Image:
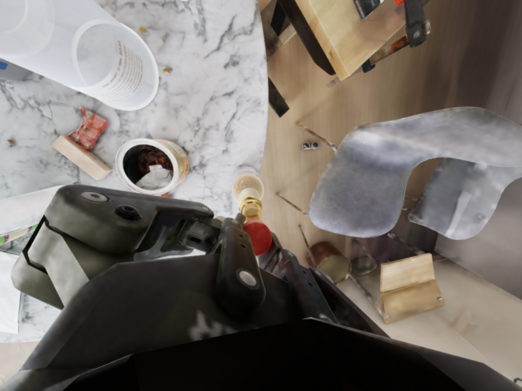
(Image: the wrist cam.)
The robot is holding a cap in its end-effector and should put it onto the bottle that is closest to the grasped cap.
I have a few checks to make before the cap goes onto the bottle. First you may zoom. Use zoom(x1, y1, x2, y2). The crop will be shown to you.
zoom(200, 170, 300, 270)
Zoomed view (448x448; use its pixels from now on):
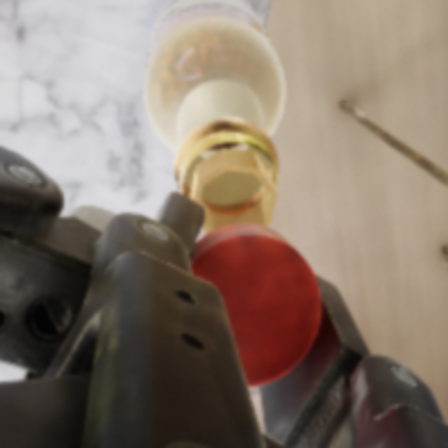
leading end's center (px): (241,291)
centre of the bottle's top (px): (234,203)
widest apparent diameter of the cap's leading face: 140 px
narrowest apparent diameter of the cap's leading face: 131 px
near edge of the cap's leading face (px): (228,224)
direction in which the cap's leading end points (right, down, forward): [-0.17, 0.00, 0.99]
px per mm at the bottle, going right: 4.5
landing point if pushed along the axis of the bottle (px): (228,208)
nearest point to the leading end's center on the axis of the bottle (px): (248,285)
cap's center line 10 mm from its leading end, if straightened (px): (246,324)
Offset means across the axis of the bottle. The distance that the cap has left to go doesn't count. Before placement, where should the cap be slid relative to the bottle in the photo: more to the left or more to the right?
It should be slid more to the right.
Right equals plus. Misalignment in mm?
-1.5 mm
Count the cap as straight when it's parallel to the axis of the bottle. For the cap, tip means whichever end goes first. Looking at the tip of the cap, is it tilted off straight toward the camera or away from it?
Away
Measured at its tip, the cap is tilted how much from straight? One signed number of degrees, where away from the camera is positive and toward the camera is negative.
+17.7°
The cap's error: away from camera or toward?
Away from the camera.
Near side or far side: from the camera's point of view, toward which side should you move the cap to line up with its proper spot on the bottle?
Near side
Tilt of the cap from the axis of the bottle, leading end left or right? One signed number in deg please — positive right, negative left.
-4.9
